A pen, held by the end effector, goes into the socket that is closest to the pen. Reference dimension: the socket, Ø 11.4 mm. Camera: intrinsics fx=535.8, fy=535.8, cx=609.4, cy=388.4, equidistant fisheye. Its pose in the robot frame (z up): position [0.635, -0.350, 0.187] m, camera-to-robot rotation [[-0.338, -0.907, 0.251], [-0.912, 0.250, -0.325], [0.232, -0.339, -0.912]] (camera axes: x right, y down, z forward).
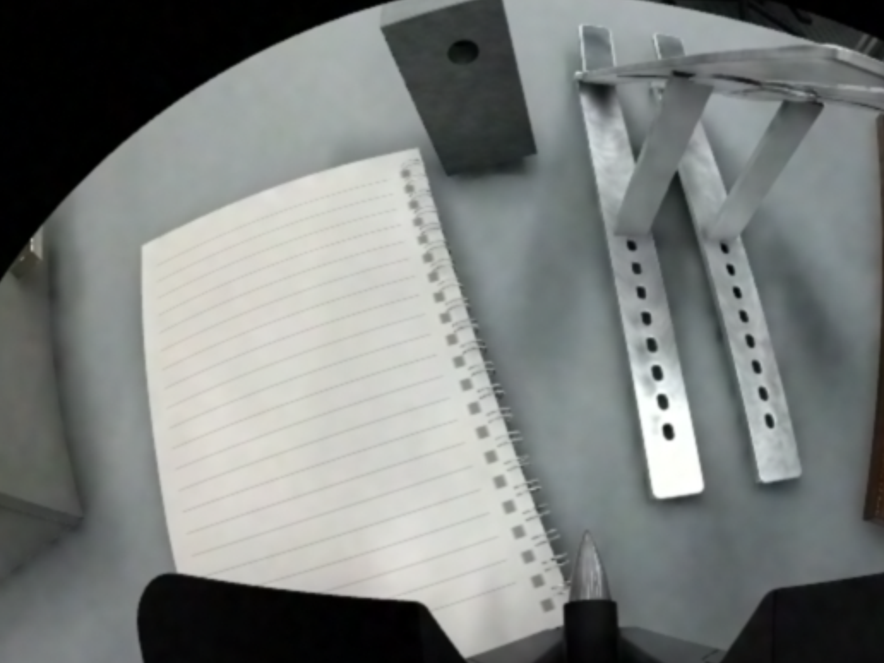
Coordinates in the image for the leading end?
(586, 529)
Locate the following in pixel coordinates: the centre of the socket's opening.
(463, 52)
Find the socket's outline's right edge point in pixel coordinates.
(479, 49)
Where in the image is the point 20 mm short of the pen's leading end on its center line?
(590, 620)
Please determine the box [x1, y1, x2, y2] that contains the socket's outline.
[447, 40, 479, 64]
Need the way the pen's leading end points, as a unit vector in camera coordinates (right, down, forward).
[-0.06, -0.82, 0.58]
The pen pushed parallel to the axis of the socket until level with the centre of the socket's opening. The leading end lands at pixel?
(489, 45)
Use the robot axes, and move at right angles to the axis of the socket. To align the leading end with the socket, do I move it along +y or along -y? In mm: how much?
+y, 9.1 mm
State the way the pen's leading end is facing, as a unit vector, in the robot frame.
[0.90, -0.34, -0.26]
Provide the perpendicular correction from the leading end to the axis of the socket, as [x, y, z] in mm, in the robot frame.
[1.1, 9.1, -3.0]
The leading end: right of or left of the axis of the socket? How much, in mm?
right, 9.5 mm
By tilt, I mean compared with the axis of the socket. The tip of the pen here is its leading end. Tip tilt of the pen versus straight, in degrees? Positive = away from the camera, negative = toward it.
+17.6°
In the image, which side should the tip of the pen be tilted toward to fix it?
Left
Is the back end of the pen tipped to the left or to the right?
left
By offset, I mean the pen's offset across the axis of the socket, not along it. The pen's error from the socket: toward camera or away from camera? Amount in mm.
Toward camera, 1.5 mm.
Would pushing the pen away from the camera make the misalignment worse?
No
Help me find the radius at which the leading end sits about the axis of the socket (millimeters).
9.7 mm
